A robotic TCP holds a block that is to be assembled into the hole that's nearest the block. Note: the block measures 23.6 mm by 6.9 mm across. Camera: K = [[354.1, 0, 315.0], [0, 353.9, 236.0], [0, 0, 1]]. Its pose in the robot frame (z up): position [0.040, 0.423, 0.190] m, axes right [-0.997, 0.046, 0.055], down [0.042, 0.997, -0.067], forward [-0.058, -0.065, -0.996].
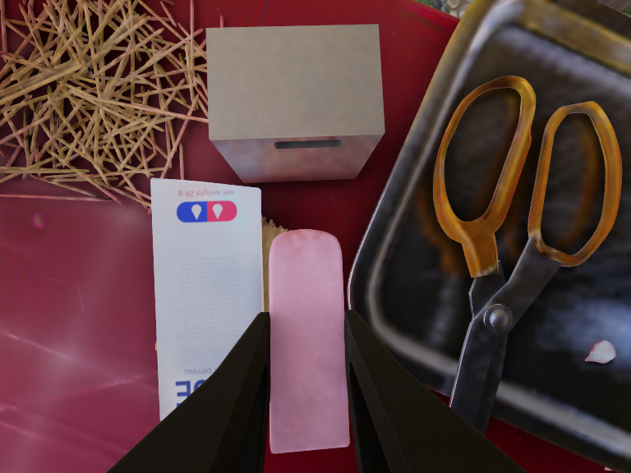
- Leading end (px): (304, 230)
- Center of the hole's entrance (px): (308, 144)
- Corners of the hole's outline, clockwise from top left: (273, 141), (343, 139), (340, 146), (275, 149)
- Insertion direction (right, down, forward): [-0.05, -1.00, 0.06]
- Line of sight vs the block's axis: 79 degrees
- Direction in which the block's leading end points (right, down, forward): [-0.03, -0.98, 0.18]
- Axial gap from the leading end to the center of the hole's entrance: 33 mm
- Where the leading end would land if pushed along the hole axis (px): (300, 133)
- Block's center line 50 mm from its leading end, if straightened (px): (311, 384)
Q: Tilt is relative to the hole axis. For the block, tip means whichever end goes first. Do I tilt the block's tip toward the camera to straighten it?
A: Yes.
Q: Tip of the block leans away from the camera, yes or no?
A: Yes
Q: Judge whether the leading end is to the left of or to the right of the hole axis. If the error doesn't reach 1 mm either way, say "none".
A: Left
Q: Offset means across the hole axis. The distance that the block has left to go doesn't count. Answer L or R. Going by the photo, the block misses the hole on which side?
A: L
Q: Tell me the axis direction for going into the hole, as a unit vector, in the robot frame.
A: [0.00, -1.00, 0.00]
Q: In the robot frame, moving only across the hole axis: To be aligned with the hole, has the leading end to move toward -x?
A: Yes
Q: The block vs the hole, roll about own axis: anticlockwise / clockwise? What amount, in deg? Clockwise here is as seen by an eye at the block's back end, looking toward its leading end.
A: Clockwise, 7 degrees
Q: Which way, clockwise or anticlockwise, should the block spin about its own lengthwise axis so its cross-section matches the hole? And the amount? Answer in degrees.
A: Anticlockwise, 7 degrees
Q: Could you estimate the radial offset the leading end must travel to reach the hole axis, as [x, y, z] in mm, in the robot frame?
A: [-3.0, 0.0, -11.3]
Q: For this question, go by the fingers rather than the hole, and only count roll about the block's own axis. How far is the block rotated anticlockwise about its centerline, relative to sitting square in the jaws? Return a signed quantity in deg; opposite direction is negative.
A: -7
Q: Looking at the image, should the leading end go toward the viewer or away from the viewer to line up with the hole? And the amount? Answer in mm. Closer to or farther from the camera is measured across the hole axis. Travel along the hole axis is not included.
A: Away, 11 mm
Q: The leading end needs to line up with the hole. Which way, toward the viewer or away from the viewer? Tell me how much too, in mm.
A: Away, 11 mm
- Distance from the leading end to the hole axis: 12 mm
